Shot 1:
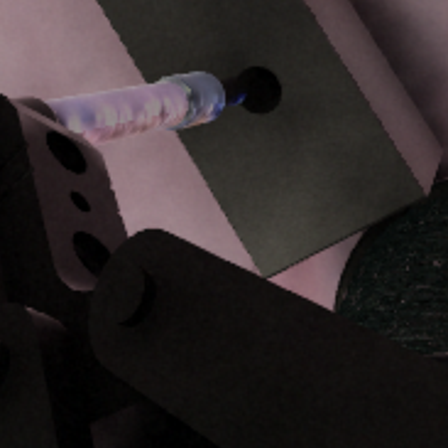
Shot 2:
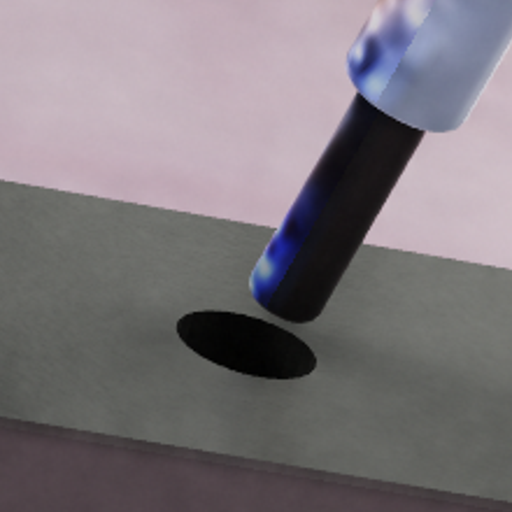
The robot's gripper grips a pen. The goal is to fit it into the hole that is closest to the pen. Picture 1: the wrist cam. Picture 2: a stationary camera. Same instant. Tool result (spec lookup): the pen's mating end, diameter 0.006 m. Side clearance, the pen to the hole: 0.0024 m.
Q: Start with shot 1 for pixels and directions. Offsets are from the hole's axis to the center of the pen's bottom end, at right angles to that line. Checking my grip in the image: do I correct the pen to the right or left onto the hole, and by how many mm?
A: Right, 5 mm
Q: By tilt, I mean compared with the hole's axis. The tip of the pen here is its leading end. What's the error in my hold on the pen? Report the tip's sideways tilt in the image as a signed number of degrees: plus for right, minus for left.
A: 4°
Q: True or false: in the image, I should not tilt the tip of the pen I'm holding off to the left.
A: False
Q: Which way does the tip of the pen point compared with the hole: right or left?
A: Right
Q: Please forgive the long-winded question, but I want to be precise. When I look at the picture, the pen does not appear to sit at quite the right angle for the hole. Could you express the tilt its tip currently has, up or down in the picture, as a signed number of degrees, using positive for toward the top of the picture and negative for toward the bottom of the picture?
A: -12°
